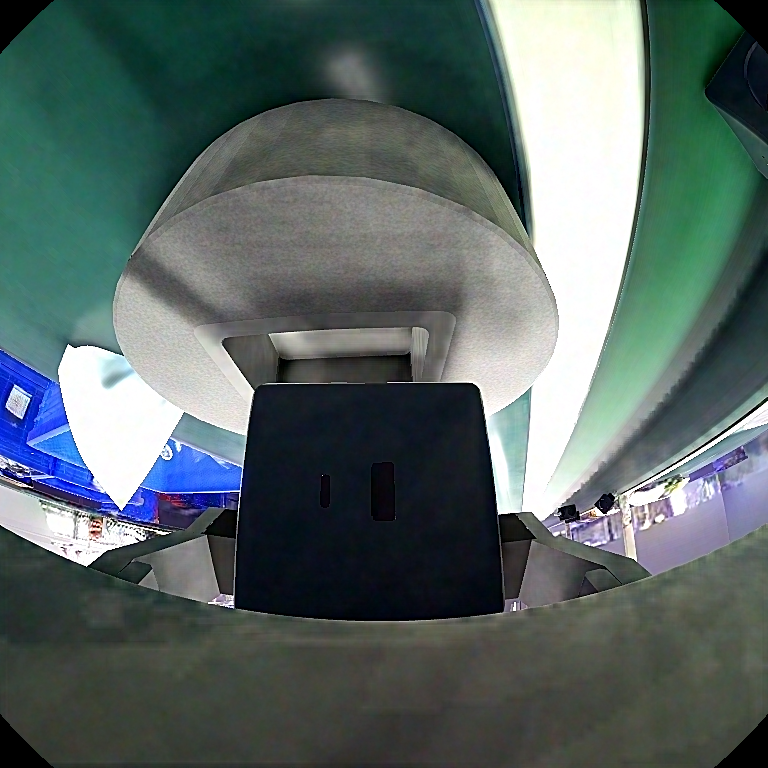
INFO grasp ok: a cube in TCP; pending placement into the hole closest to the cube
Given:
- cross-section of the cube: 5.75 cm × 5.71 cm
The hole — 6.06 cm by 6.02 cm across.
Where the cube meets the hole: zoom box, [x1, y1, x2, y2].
[130, 230, 590, 690]
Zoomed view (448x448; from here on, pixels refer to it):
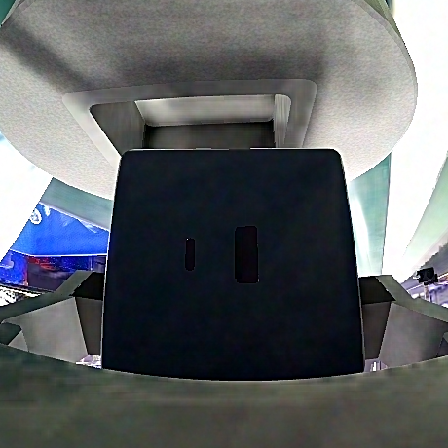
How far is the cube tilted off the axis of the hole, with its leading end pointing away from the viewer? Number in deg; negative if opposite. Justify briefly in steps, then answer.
If it were straight, the cube would be seen about 69° from end-on
It's seen about 67° from end-on
Its rear end leans 69 - 67 = 2° toward the viewer, so its leading end points away from the viewer
So: 2
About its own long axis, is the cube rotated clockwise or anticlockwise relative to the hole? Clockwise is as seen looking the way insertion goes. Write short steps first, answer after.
Across its leading end, its midline runs from [148, 186] to [315, 185]
Matched to the hole, that would run from [149, 187] to [316, 184]
So it's rolled about 2° clockwise
So: Clockwise
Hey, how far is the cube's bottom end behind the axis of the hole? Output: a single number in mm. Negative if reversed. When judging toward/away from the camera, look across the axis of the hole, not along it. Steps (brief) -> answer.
Leading end at [231, 187], hole at [197, 148]
Gap along the axis ≈ 16.1 mm
Pushed straight in, it lands at [231, 142]
Its miss has a component of 6.5 px toward the viewer
Scale that way ≈ 1.38 px/mm
Offset = 6.5 / 1.38 = 4.7 mm
So: -4.7
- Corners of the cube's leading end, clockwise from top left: [124, 144], [337, 143], [301, 212], [164, 213]
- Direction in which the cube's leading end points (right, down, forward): [-0.02, -0.87, 0.49]
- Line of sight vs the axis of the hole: 62 deg
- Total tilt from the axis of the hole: 2 deg
